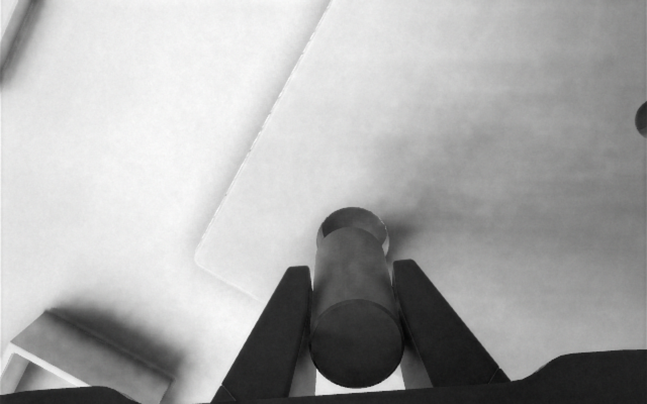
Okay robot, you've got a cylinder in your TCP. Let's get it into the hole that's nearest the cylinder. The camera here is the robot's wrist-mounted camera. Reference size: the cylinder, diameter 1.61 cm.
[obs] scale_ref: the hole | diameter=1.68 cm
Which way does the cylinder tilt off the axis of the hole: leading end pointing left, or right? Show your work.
Leading end at [350, 260]
30 mm back along its center line: [353, 305]
If it were straight, that would be at [343, 307]
The difference has a component of 9.7 px right
At about 5.2 px/mm, that's 9.7 / 5.2 = 1.9 mm
Its back end leans asin(1.9 / 30) = 4° that way, so its leading end points left
Answer: left
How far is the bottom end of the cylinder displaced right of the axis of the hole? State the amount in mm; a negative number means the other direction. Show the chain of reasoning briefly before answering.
Leading end at [350, 260], hole at [352, 242]
Gap along the axis ≈ 3.9 mm
Pushed straight in, it lands at [350, 255]
Its miss has a component of 0.2 px left
Scale that way ≈ 4.24 px/mm
Offset = 0.2 / 4.24 = 0.0 mm
Answer: 0.0
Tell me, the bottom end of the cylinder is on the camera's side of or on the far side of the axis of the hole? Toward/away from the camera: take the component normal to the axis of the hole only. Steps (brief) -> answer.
Leading end at [350, 260], hole at [352, 242]
Gap along the axis ≈ 3.9 mm
Pushed straight in, it lands at [350, 255]
Its miss has a component of 13.2 px away from the camera
Scale that way ≈ 4.05 px/mm
Offset = 13.2 / 4.05 = 3.3 mm
Answer: far side
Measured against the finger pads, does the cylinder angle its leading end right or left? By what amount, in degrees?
0°
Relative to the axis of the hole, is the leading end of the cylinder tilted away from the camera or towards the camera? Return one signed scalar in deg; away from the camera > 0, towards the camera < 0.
1
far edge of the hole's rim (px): [348, 275]
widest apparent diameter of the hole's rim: 72 px
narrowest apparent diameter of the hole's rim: 68 px
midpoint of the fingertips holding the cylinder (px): [343, 282]
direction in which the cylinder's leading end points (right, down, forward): [0.01, -0.22, 0.98]
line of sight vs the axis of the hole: 17°
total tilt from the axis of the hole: 4°
